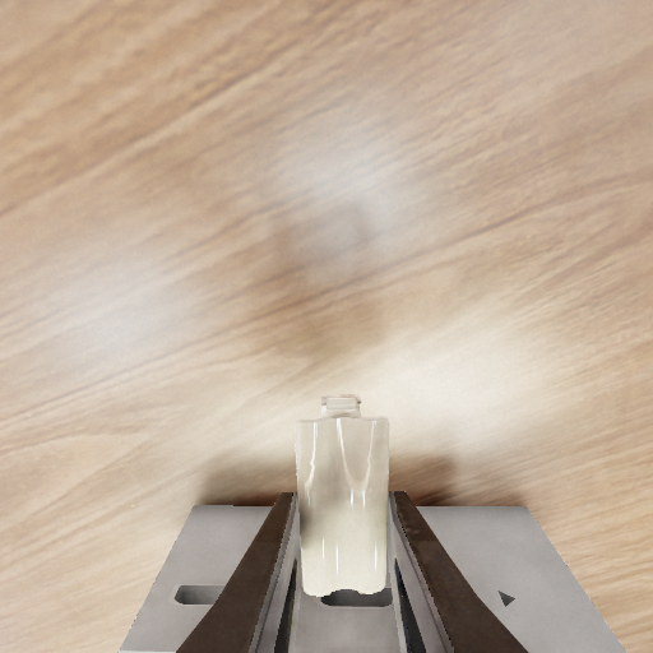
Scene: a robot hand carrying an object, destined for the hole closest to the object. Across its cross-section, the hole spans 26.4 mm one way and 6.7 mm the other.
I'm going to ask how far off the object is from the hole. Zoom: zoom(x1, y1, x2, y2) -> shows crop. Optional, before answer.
zoom(100, 263, 490, 653)
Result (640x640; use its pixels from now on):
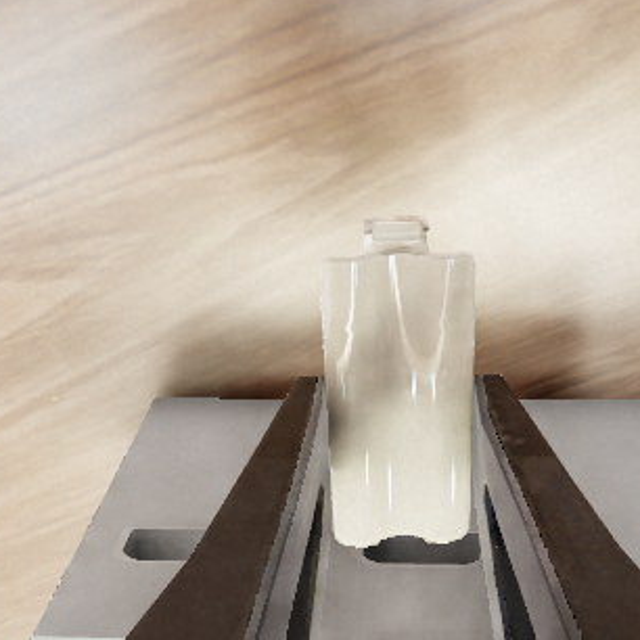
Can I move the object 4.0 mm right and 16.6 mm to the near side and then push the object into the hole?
No. That move goes the wrong way. Turn the object 4° clockwise, as seen from its rear end. Shift the object 4.0 mm right and 16.6 mm to the far side. Then slide it straight in.
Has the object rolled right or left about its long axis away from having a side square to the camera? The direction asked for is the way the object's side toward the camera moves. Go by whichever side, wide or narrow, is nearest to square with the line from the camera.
right
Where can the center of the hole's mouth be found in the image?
[422, 547]
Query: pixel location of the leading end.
[401, 541]
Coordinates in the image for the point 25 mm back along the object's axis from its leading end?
[400, 425]
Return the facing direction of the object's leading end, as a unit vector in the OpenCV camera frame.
[0.02, 0.97, 0.26]
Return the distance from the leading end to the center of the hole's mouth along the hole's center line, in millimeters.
24.2
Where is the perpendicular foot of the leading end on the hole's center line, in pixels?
[422, 459]
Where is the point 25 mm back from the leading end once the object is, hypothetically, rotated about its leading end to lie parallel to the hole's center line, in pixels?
[400, 427]
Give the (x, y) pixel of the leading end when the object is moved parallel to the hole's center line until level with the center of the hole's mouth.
[402, 637]
